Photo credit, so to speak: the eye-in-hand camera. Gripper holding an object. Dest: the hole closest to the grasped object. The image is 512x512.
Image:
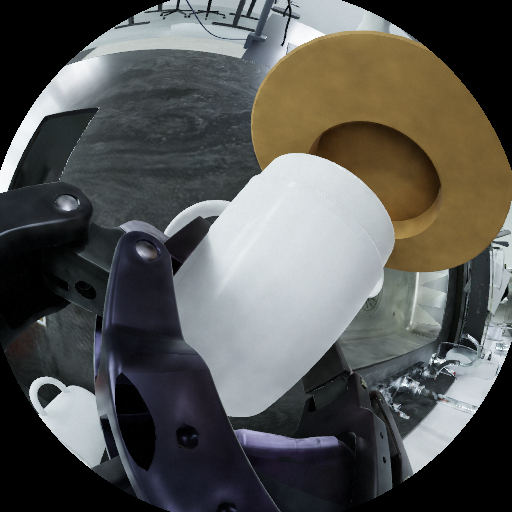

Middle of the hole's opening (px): (370, 190)
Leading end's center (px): (329, 210)
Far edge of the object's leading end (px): (322, 234)
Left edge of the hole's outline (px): (306, 160)
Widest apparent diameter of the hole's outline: 144 px
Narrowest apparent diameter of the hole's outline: 107 px
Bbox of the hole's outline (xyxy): [307, 120, 441, 238]
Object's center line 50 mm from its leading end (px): (262, 297)
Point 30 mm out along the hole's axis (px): (351, 237)
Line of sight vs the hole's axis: 42.0°
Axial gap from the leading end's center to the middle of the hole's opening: 18 mm
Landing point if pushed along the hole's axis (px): (342, 186)
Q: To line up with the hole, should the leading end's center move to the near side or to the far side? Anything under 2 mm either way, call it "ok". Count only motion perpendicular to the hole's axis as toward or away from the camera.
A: Near side
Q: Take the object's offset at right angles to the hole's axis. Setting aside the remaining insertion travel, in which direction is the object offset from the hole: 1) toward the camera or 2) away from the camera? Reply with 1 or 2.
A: 2
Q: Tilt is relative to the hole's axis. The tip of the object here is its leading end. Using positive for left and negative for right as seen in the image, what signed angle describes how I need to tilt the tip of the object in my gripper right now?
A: 6.7°
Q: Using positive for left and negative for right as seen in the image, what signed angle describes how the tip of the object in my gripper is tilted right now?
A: -6.7°
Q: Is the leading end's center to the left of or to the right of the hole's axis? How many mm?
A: Left, 14 mm
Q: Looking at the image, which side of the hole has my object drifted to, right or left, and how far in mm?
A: Left, 14 mm
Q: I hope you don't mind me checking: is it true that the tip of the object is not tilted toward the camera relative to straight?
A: No
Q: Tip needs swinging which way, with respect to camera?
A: Away from the camera.
